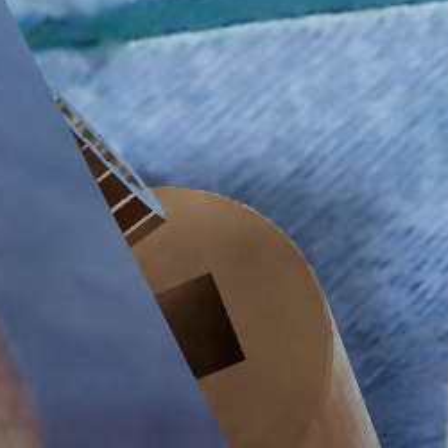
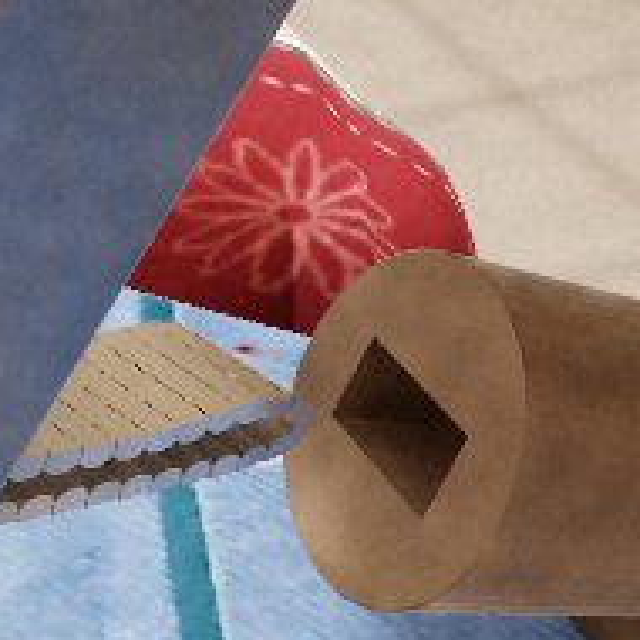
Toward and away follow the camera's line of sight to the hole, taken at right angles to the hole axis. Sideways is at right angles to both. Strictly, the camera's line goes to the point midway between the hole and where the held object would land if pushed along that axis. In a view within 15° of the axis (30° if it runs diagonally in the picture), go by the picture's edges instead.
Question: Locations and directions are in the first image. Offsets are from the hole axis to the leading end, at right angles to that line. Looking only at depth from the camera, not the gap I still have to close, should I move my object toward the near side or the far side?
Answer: Toward the far side.
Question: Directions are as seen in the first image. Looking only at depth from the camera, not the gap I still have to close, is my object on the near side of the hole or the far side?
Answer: It's on the near side.
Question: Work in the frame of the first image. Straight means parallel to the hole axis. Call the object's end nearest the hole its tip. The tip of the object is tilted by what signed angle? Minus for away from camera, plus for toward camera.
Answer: +9°
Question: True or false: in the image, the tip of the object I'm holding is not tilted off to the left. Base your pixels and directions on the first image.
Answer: True
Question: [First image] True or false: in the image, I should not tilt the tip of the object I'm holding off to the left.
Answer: False
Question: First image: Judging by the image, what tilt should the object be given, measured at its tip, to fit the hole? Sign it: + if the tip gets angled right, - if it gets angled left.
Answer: -13°
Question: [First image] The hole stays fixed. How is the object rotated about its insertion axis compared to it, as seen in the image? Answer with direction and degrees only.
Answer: counterclockwise 7 degrees
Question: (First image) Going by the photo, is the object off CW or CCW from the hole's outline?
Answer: It's off 7° CCW.
